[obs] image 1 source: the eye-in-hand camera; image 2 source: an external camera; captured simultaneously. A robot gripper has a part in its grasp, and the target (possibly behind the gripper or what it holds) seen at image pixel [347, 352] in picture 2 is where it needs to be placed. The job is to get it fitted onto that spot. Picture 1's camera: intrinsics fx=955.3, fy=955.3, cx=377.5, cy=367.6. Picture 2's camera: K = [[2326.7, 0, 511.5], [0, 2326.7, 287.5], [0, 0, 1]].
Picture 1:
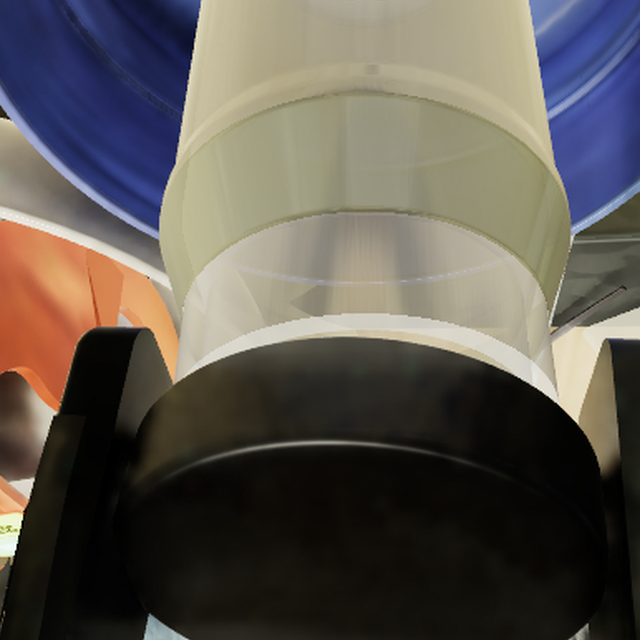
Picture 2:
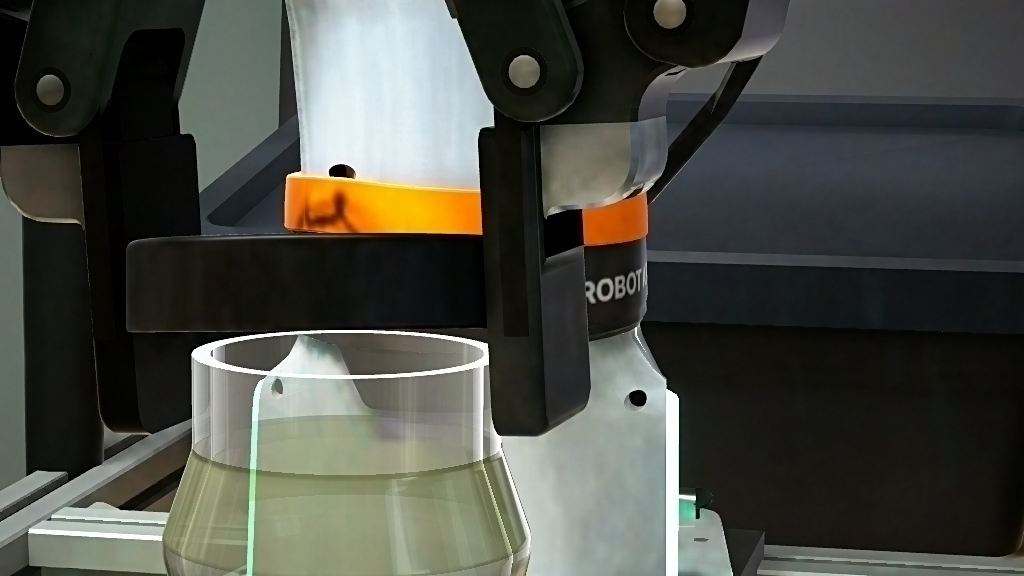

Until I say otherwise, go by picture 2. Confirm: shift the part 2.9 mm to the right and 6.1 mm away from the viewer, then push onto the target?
No. Swing the part's rear end 8 deg toward the viewer, pivoting on its leading end. Then make that move, and slide it straight on.
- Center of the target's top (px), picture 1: (365, 429)
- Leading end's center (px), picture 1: (365, 492)
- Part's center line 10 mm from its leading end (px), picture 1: (358, 575)
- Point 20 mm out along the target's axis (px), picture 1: (366, 616)
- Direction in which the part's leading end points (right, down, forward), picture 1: [0.06, -0.75, 0.66]
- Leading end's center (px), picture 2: (325, 329)
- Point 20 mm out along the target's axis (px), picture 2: (348, 199)
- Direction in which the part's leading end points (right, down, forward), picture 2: [0.01, 1.00, -0.01]
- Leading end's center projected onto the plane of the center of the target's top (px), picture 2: (325, 360)
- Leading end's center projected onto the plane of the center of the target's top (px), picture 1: (365, 460)
